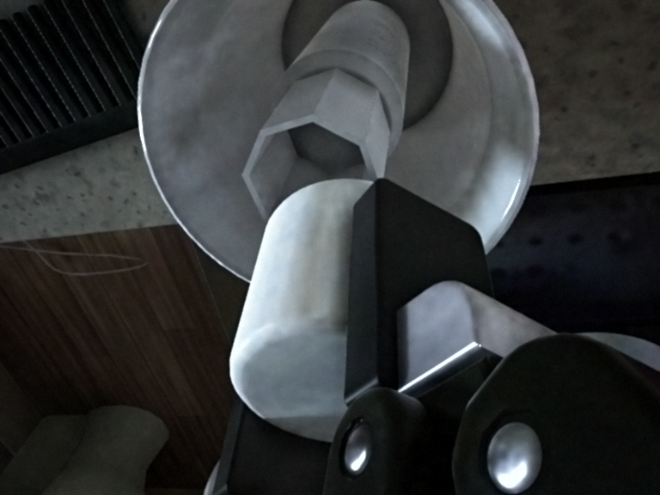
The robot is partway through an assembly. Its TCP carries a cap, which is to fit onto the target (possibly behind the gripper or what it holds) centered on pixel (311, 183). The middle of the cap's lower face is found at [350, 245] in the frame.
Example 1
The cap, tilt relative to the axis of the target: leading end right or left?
left
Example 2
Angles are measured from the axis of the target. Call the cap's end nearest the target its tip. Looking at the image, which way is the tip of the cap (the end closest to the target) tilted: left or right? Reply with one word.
left
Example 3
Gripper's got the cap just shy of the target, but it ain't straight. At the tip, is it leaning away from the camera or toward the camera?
Toward
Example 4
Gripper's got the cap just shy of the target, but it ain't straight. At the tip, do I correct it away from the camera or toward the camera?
Away
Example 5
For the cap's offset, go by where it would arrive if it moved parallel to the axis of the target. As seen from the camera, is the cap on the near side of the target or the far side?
far
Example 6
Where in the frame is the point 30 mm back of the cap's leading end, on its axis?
[337, 372]
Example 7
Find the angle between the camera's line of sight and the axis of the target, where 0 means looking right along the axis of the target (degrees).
29°
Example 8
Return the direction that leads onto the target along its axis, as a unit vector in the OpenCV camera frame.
[0.15, -0.56, 0.81]
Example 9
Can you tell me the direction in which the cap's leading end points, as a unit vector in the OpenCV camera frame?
[0.10, -0.67, 0.74]
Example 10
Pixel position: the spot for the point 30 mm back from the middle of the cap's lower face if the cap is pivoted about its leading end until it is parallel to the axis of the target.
[327, 354]
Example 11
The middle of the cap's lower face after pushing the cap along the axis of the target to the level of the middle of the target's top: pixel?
[354, 225]
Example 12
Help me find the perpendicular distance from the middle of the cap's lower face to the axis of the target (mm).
13.2 mm
